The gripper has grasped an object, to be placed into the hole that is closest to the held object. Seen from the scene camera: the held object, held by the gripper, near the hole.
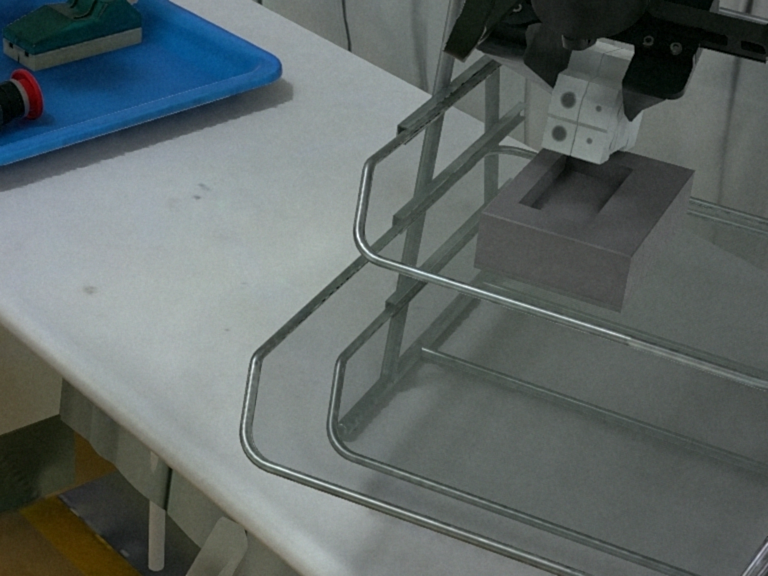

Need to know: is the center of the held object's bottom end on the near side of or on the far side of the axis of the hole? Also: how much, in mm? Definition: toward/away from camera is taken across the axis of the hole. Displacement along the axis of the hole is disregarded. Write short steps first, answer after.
Leading end at [588, 146], hole at [577, 185]
Gap along the axis ≈ 10.8 mm
Pushed straight in, it lands at [585, 165]
Its miss has a component of 21.2 px to the far side
Scale that way ≈ 0.87 px/mm
Offset = 21.2 / 0.87 = 24.4 mm
Answer: far side, 24.4 mm
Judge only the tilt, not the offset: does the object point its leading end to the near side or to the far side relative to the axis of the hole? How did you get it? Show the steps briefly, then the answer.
If it were straight, the object would be seen about 65° from end-on
It's seen about 78° from end-on
Its upper end leans 78 - 65 = 13° to the far side, so its leading end points to the near side
Answer: near side
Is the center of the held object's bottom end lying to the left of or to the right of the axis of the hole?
right
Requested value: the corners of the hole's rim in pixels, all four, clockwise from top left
[567, 148], [635, 167], [588, 225], [516, 204]
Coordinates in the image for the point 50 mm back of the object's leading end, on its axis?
[610, 52]
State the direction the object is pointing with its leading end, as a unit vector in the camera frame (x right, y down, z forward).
[-0.18, 0.93, 0.32]
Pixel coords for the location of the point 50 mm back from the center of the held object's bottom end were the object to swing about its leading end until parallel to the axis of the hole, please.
[604, 57]
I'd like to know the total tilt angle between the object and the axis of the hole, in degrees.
14 deg
